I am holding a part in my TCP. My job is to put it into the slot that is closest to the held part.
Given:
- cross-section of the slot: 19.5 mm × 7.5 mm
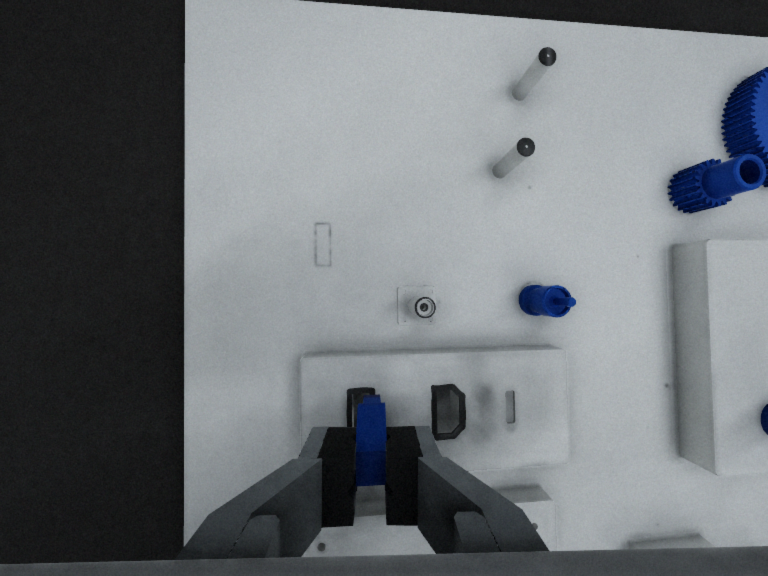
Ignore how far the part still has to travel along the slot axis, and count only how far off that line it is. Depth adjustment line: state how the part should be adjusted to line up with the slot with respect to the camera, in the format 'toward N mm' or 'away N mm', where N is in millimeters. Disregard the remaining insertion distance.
away 2 mm
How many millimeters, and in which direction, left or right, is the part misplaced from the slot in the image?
4 mm, right
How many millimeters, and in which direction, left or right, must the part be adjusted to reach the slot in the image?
4 mm, left
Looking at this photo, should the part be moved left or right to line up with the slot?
It should be moved left.
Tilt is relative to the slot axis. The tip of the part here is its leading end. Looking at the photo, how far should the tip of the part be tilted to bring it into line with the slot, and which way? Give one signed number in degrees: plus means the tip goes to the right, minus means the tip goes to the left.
-2°
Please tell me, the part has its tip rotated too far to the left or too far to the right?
Too far to the right.
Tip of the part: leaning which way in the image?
Right
